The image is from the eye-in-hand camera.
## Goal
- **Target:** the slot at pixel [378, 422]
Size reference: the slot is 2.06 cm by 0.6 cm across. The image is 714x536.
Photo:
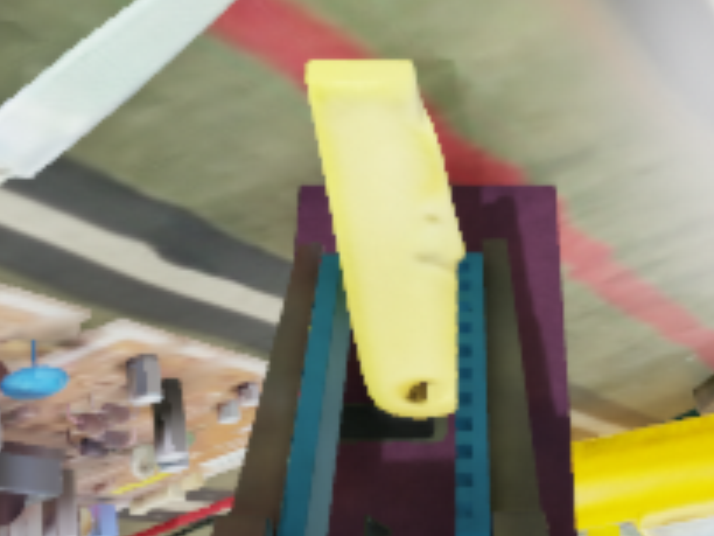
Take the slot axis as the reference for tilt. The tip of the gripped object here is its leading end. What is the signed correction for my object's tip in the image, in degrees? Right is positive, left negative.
-4°

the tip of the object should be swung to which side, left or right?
left

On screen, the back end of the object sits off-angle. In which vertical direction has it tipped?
Up

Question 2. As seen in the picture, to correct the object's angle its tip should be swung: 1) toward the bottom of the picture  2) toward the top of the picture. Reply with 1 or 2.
2

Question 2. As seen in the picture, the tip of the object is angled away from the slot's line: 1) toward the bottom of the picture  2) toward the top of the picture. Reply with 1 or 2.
1

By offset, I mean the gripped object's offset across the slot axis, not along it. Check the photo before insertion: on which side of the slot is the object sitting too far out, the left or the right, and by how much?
The right, 8.6 mm

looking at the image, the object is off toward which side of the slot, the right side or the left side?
the right side
